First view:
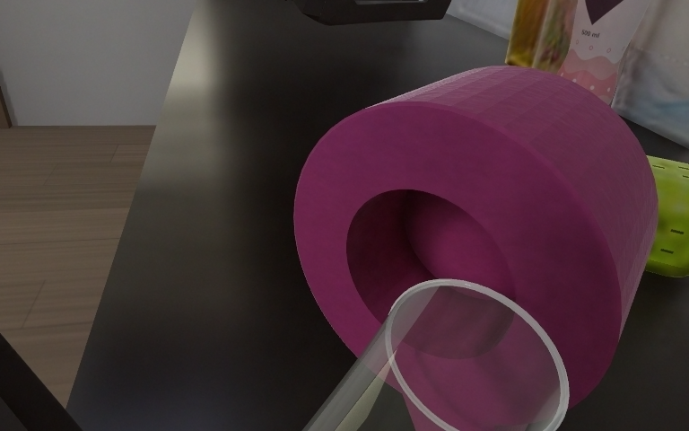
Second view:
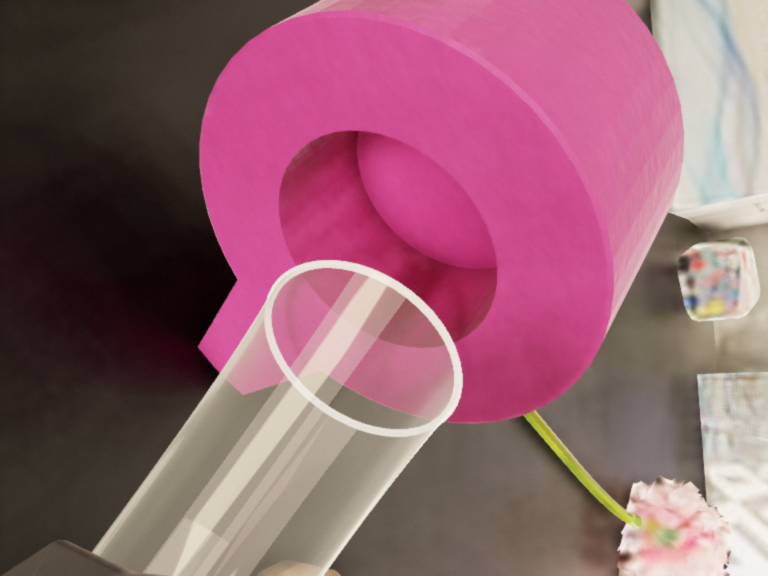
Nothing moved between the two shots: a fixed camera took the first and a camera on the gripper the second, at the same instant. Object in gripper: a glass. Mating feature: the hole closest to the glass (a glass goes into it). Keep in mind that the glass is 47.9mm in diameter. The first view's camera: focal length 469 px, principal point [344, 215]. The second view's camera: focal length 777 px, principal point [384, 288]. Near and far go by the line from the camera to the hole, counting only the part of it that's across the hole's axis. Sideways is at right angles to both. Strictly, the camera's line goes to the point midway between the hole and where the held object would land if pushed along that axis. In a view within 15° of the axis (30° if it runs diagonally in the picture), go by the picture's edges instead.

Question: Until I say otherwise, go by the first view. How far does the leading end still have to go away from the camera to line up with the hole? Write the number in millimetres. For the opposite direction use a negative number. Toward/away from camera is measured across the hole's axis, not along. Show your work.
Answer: The first view: leading end at [467, 364], hole at [421, 278]
The second view: leading end at [360, 351], hole at [381, 247]
Let g be the gap along the axis, d the offset away from the first view's camera, and s the offset to the right in the first view
s ≈ 23.1 mm
In the first view it looks 6.6 mm out along the axis: 0.68 g + 0.73 d - 0.09 s = 6.6
In the second view it looks 12.7 mm across the axis (right is positive): -0.71 d + 0.7 s = 12.7
Solving: g = 7.5 mm, d = 4.9 mm
=> -4.9
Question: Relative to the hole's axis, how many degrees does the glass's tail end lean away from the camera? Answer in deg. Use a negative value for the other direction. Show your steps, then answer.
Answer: If it were straight, the glass would be seen about 47° from end-on
It's seen about 42° from end-on
Its tail end leans 47 - 42 = 5° towards the camera, so its leading end points away from the camera
=> -5
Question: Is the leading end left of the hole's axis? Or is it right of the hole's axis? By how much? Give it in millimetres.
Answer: 23.1 mm right
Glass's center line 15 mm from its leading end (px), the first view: [442, 400]
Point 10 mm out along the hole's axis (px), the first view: [402, 296]
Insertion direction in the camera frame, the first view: [0.61, -0.38, 0.70]
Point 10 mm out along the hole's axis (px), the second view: [356, 272]
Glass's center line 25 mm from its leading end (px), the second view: [304, 429]
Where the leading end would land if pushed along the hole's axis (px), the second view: [377, 331]
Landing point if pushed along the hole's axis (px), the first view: [479, 347]
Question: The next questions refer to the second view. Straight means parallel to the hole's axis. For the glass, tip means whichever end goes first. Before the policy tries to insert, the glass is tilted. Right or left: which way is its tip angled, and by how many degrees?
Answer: Left, 3 degrees
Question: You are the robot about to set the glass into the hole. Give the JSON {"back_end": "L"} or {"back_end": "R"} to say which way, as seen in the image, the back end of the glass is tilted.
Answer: {"back_end": "R"}
